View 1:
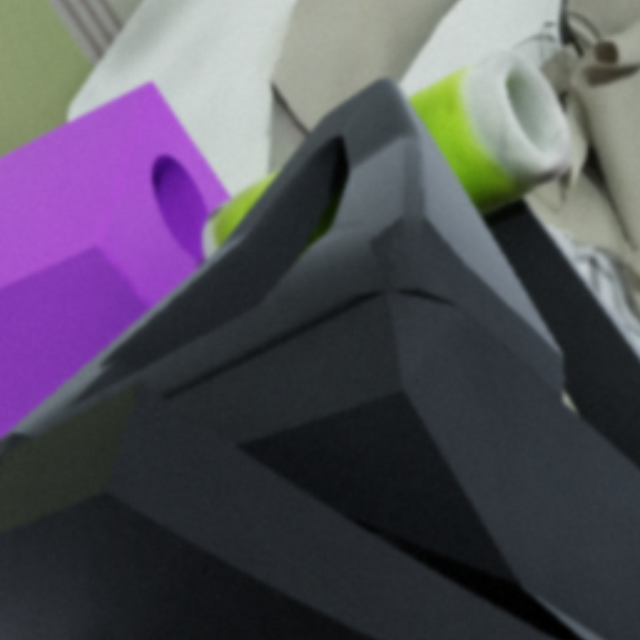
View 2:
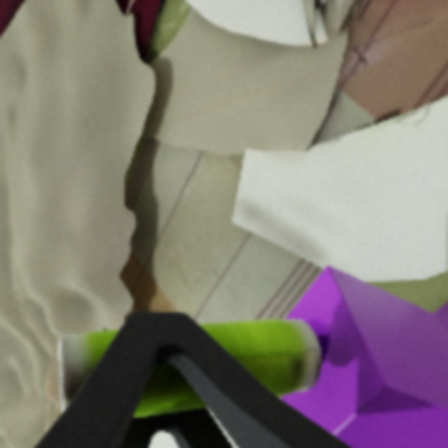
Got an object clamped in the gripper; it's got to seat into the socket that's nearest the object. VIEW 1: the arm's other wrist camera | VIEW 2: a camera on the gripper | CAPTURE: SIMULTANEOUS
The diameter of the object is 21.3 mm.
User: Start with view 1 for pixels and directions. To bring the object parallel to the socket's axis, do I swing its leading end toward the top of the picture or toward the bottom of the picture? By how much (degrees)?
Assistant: 4° up
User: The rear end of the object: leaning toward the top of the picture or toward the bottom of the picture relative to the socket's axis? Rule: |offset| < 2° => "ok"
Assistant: Up
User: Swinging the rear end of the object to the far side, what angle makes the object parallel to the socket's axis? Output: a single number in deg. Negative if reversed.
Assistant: 23
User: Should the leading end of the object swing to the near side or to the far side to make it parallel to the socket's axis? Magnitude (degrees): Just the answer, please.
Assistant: 23° to the near side
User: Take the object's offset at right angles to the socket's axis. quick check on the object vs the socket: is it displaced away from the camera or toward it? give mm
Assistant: toward the camera, 7.8 mm
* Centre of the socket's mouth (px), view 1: (183, 206)
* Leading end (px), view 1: (242, 255)
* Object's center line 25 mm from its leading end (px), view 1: (338, 208)
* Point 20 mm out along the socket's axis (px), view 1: (271, 168)
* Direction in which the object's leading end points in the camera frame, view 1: [-0.73, 0.37, 0.58]
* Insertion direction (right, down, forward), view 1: [-0.90, 0.38, 0.21]
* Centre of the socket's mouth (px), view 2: (307, 349)
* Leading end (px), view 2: (301, 354)
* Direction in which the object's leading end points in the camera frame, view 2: [0.93, -0.04, 0.37]
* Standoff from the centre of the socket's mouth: 10.6 mm
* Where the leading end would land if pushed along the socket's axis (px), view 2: (331, 365)
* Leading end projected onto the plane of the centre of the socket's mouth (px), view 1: (194, 275)
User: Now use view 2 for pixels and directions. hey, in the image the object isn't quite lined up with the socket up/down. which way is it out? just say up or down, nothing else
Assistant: down
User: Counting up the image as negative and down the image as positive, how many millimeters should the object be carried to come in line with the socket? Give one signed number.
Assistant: -1.9 mm
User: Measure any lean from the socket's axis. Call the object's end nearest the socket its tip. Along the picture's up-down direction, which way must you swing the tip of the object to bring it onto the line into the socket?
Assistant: Downward
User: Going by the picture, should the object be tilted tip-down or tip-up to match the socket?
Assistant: tip-down
